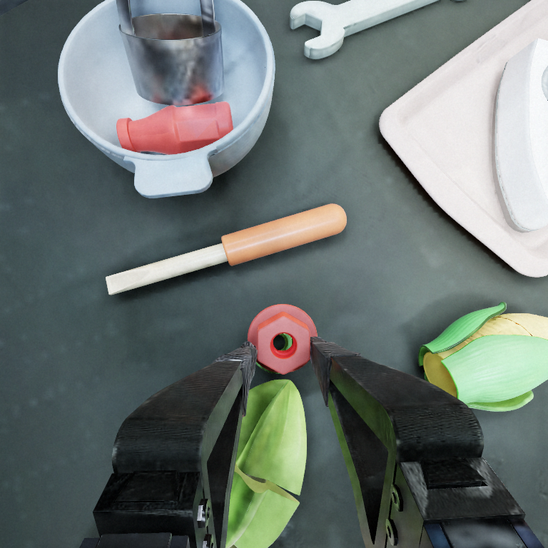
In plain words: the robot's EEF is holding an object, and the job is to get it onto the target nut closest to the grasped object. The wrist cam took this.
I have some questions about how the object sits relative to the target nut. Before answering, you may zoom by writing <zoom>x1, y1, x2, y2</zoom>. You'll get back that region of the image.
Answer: <zoom>210, 270, 340, 400</zoom>
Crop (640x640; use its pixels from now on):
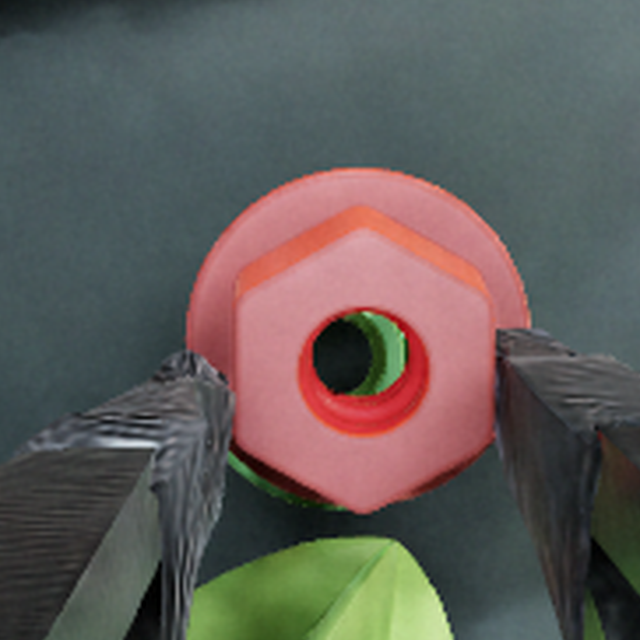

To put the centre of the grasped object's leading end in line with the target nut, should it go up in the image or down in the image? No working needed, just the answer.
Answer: Down

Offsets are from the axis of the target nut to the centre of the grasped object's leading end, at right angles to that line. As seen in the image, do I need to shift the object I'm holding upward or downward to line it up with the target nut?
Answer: downward

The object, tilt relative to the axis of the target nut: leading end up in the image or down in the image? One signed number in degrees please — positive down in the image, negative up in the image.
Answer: -16

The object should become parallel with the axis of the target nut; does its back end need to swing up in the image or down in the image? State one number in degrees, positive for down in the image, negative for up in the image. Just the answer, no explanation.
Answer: -16
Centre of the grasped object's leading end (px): [357, 334]
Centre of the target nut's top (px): [334, 357]
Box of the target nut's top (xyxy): [187, 210, 481, 509]
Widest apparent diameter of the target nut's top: 300 px
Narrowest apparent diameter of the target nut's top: 290 px
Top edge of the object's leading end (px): [358, 166]
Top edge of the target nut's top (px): [333, 210]
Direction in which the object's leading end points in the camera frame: [-0.02, -0.06, 1.00]

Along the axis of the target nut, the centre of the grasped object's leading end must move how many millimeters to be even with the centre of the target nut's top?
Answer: Can't tell exactly from nearly end-on: roughly 12 to 31 mm. A look from the side would settle it.
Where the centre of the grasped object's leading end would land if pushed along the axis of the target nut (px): [354, 337]
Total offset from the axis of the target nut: 3 mm
